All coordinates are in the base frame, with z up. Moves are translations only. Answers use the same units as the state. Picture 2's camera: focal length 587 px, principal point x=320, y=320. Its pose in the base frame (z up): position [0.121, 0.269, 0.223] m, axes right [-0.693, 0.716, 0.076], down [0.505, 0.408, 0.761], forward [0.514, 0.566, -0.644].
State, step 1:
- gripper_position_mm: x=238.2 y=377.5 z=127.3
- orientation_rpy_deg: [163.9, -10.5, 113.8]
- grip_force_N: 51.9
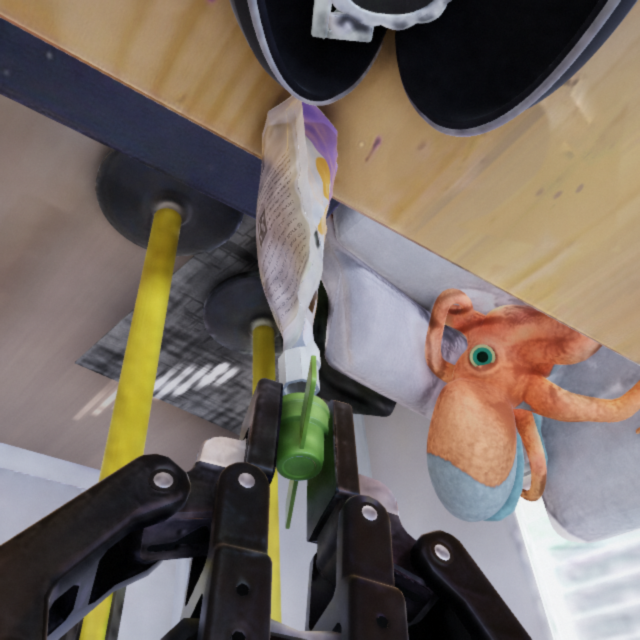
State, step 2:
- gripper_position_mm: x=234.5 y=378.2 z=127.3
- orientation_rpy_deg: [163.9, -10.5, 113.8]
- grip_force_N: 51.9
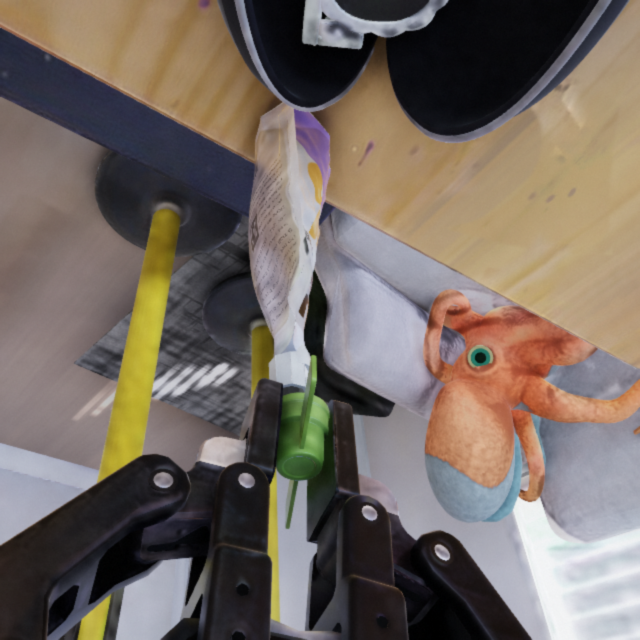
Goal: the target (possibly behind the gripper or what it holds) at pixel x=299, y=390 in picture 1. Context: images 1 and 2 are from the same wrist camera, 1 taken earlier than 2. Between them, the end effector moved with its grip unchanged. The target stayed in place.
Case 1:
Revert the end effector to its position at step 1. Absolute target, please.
x=238.2 y=377.5 z=127.3
